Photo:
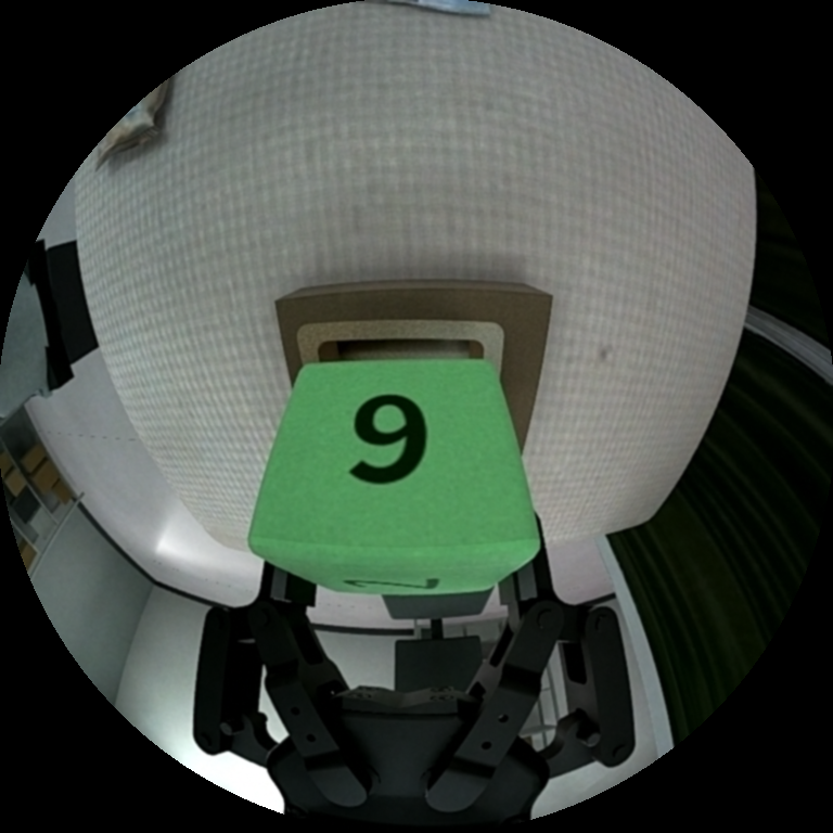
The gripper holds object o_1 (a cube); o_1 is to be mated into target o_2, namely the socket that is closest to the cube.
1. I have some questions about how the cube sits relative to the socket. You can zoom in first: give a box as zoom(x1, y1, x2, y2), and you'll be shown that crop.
zoom(130, 190, 560, 620)
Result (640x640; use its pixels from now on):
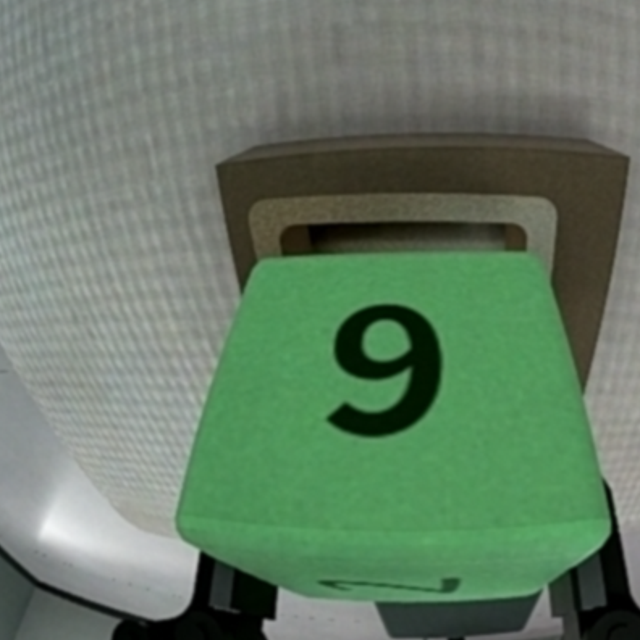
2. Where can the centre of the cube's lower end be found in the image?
[406, 340]
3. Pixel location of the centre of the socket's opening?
[407, 326]
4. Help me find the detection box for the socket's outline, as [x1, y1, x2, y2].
[277, 219, 532, 409]
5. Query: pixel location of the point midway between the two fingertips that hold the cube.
[405, 474]
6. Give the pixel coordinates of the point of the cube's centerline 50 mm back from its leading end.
[404, 501]
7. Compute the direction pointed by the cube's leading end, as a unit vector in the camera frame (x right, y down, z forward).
[-0.02, -0.76, 0.65]
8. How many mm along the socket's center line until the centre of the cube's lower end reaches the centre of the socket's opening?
16.5 mm
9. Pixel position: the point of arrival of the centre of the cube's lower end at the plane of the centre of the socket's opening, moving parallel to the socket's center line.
[407, 312]
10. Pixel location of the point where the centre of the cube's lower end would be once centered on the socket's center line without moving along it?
[407, 355]
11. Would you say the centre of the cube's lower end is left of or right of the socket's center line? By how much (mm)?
left, 0.3 mm
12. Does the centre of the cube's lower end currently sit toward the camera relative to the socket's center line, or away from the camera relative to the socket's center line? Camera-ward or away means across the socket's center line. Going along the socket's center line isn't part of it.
toward
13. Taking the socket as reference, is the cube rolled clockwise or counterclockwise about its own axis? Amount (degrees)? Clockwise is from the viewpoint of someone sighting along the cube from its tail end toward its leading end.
counterclockwise, 1°
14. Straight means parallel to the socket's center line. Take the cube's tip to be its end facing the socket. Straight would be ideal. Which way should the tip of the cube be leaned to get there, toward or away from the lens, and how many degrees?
Away from the lens, 16°
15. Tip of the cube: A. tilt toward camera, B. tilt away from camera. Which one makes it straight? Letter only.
B
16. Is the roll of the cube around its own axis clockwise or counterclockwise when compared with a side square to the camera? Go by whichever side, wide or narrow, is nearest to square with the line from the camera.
counterclockwise
